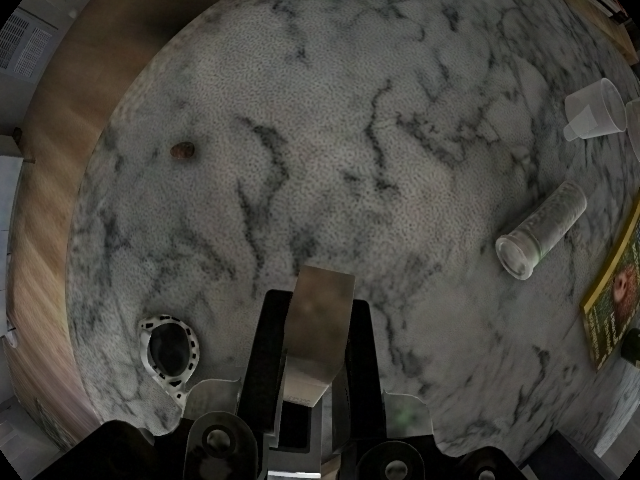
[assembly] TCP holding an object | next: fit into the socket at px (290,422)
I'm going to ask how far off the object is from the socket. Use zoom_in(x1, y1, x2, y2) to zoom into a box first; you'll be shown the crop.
zoom_in(80, 110, 450, 480)
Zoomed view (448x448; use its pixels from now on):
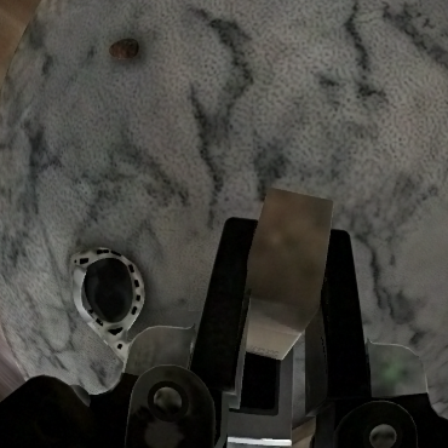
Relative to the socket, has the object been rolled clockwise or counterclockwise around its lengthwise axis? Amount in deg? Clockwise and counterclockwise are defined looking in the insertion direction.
9° clockwise
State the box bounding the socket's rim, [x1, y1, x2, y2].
[232, 349, 276, 409]
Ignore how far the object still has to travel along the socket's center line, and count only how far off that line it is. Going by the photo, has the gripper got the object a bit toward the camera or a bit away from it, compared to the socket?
A bit away from the camera, 16.5 mm.
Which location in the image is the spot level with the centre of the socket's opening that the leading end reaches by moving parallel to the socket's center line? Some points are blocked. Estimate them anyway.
[272, 340]
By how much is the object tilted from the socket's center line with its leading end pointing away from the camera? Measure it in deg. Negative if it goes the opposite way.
13
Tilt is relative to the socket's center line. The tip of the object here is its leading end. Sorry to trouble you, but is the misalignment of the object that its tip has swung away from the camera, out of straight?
Yes
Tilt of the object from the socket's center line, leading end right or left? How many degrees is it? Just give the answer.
1° left
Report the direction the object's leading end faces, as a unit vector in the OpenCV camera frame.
[-0.08, 0.68, 0.73]
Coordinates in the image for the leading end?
[270, 327]
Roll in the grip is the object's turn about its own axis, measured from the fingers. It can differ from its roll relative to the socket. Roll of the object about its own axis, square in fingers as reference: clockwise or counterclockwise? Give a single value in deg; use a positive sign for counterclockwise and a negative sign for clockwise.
-8
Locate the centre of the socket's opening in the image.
[255, 378]
